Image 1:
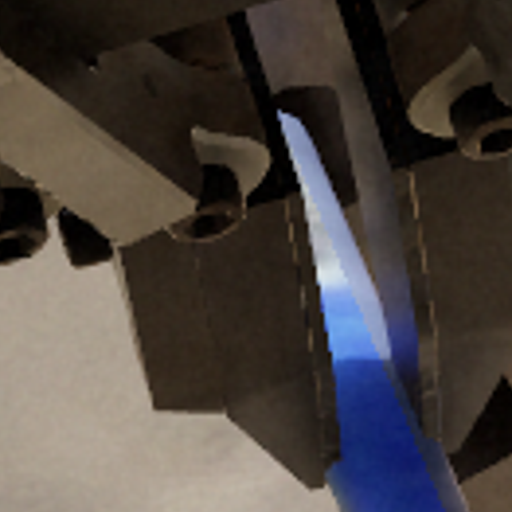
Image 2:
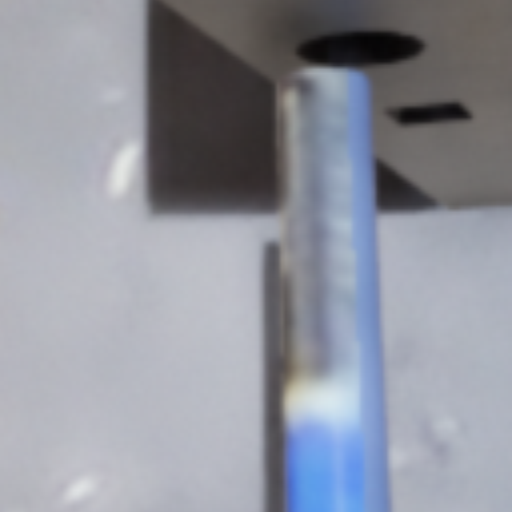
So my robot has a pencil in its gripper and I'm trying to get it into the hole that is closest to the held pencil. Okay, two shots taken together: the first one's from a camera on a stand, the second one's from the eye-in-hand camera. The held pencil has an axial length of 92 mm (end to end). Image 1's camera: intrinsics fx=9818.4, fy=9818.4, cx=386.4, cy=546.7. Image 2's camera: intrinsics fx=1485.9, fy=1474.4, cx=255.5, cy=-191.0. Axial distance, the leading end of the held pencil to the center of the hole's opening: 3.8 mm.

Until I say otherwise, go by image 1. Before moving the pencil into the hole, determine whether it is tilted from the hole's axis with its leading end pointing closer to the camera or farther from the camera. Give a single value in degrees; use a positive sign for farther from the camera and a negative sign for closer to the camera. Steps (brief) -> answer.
If it were straight, the pencil would be seen about 33° from end-on
It's seen about 28° from end-on
Its rear end leans 33 - 28 = 5° closer to the camera, so its leading end points farther from the camera
=> 5
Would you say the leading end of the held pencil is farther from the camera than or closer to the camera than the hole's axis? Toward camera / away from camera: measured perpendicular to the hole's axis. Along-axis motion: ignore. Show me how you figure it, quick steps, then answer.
Image 1: leading end at [258, 159], hole at [302, 155]
Image 2: leading end at [323, 83], hole at [360, 49]
Let g be the gap along the axis, d the offset away from image 1's camera, and s the offset to the right in image 1
s ≈ -3.1 mm
In image 1 it looks -1.0 mm out along the axis: 0.54 g + 0.84 d = -1.0
In image 2 it looks 2.8 mm out along the axis: 0.96 g + 0.26 d - 0.03 s = 2.8
Solving: g = 3.8 mm, d = -3.6 mm
=> Closer
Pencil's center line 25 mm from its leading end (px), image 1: [321, 309]
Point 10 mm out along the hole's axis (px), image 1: [330, 223]
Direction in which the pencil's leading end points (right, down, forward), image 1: [-0.19, -0.47, 0.86]
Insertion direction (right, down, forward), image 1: [-0.22, -0.53, 0.82]
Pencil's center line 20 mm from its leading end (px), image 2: [331, 311]
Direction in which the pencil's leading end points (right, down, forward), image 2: [-0.01, -0.87, 0.49]
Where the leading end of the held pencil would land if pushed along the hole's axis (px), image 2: [321, 41]
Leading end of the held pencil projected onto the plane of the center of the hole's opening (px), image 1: [248, 133]
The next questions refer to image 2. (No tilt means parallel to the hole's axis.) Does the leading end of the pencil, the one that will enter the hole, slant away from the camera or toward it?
away
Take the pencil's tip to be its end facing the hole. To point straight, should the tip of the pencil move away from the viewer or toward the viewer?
toward
